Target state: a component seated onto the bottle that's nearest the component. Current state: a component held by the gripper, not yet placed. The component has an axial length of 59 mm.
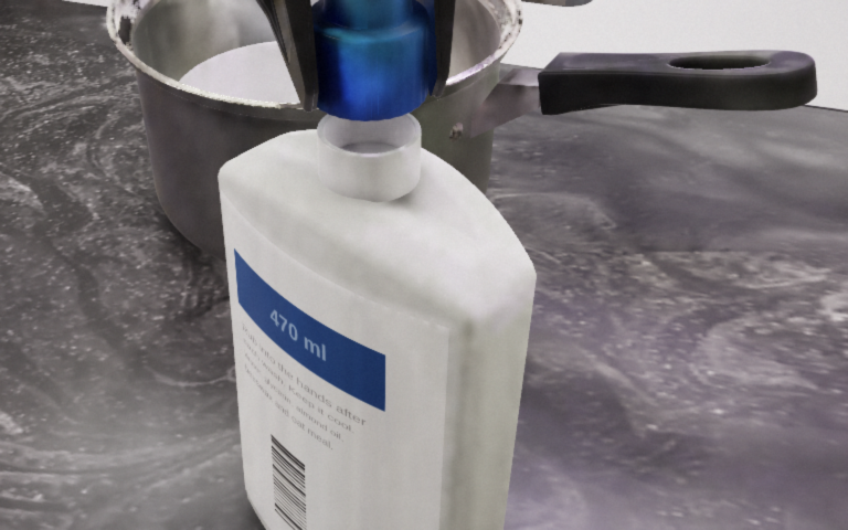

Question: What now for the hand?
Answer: Shift the component 5.0 mm towards the camera. Then guide it straight on.
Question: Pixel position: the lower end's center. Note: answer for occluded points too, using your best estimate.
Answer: [368, 92]
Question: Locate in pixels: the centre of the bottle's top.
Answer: [369, 128]
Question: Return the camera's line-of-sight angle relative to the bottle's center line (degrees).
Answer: 59°
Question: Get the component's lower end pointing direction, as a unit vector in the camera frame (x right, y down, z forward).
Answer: [-0.02, 0.80, 0.60]
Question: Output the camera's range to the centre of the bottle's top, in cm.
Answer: 29.4 cm
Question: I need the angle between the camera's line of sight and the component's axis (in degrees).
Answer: 62°
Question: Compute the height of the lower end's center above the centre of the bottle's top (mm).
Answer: 7.4 mm
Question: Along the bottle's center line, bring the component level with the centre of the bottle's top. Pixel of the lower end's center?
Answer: [368, 118]
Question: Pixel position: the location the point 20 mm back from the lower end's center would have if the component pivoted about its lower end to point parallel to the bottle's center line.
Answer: [367, 19]
